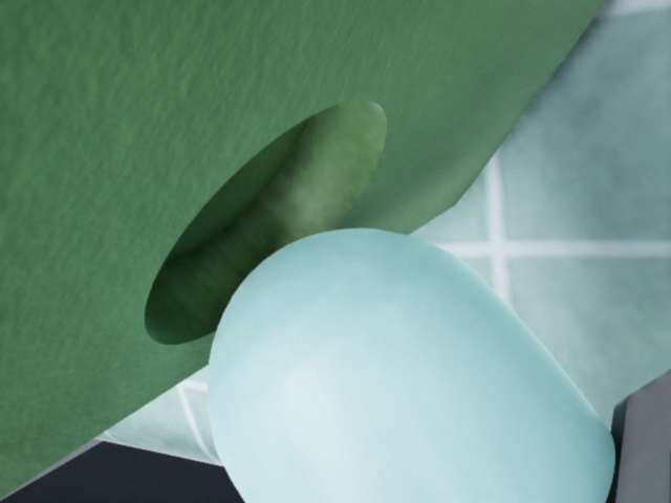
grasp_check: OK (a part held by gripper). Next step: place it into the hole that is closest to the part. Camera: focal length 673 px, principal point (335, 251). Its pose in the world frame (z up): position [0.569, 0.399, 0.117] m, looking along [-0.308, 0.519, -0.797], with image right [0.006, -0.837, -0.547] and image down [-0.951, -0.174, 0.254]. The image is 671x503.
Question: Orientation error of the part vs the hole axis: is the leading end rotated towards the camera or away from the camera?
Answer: Towards
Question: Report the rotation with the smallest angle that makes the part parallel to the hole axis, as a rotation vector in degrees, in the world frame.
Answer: [1, 0, 7]
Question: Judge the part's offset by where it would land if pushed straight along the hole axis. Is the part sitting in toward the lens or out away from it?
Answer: out
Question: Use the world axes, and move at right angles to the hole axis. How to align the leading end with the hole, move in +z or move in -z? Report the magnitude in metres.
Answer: +z, 0.0007 m
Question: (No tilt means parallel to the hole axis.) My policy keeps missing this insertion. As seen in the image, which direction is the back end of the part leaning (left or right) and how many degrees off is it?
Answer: Left, 6 degrees
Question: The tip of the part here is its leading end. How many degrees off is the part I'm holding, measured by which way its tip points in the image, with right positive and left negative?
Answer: 6°
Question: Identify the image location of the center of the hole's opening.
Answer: (275, 231)
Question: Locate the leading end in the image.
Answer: (268, 262)
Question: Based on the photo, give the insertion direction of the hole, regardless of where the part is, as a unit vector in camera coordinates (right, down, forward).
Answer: [-0.69, -0.68, 0.26]
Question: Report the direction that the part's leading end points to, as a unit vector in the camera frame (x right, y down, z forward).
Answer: [-0.62, -0.76, 0.20]
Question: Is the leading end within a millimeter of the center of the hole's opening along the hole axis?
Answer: Yes
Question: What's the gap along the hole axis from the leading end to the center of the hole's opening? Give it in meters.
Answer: 0.0009 m
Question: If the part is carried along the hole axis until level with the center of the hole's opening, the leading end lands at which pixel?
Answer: (262, 256)
